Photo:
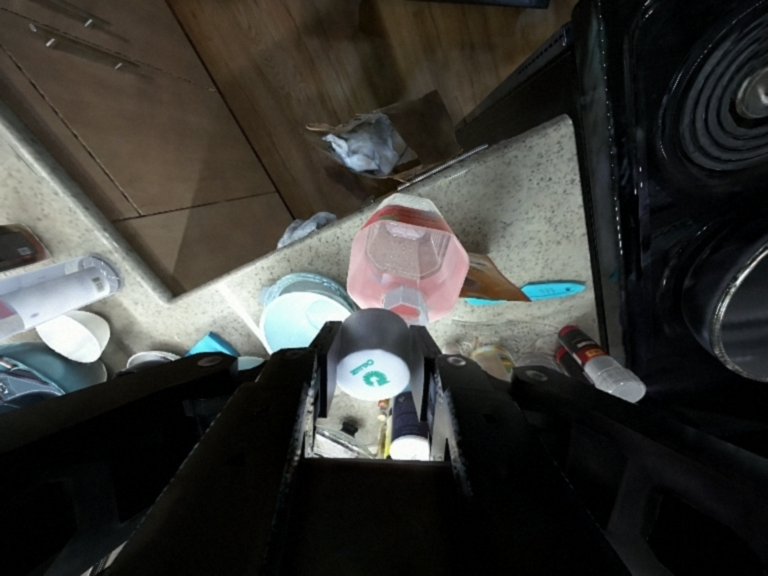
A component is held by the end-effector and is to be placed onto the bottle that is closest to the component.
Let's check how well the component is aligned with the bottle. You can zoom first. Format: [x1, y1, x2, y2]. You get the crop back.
[240, 220, 430, 410]
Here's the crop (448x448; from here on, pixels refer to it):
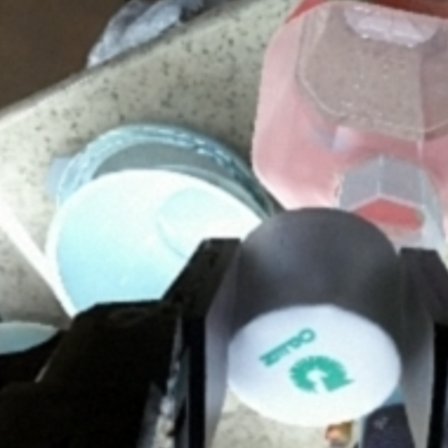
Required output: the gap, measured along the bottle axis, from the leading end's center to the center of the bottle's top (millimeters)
19.4 mm
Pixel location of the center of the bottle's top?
(384, 244)
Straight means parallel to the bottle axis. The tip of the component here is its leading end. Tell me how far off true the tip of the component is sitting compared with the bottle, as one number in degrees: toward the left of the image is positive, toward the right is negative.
5.7°
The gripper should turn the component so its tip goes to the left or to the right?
So the tip goes to the right.
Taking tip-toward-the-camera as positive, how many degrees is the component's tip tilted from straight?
3.7 degrees
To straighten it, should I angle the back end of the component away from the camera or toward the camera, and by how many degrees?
Toward the camera, 3.7 degrees
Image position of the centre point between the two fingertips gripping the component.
(317, 289)
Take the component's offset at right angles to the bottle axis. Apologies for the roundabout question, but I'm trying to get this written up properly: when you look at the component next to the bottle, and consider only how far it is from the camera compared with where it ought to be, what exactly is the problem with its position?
It's too close to the camera
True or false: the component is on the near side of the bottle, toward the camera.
True
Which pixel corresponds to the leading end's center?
(317, 274)
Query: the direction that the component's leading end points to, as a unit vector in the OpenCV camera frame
[0.00, -0.50, 0.87]
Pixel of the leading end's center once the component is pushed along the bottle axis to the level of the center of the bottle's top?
(327, 221)
